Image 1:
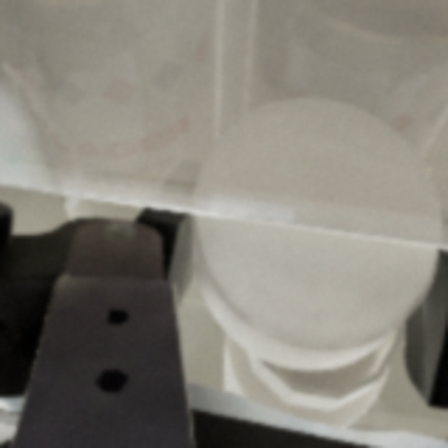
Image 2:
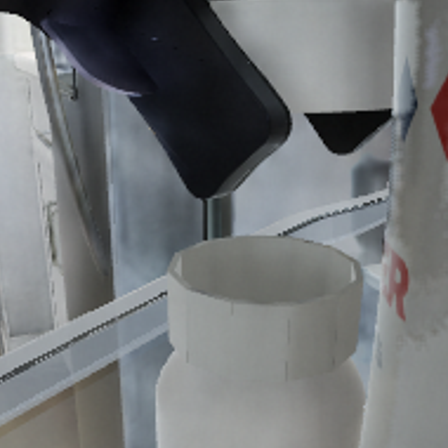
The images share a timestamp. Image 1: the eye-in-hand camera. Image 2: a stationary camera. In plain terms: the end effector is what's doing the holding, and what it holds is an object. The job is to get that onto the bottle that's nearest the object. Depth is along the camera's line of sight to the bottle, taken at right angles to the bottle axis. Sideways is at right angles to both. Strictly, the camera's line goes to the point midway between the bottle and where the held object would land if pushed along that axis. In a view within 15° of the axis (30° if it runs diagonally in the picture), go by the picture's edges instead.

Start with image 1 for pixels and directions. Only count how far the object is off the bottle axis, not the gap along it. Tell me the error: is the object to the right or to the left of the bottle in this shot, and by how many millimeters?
To the left, 8.4 millimeters
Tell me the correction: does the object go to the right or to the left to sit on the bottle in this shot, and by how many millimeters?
To the right, 8.4 millimeters
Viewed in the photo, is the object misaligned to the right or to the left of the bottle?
Left
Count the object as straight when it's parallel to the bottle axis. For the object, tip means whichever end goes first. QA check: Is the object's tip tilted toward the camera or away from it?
The tip is tilted 3° away from the camera.
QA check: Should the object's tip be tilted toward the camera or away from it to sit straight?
The tip should be tilted 3° toward the camera.
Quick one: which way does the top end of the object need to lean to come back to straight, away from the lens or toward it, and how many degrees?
Away from the lens, 3°
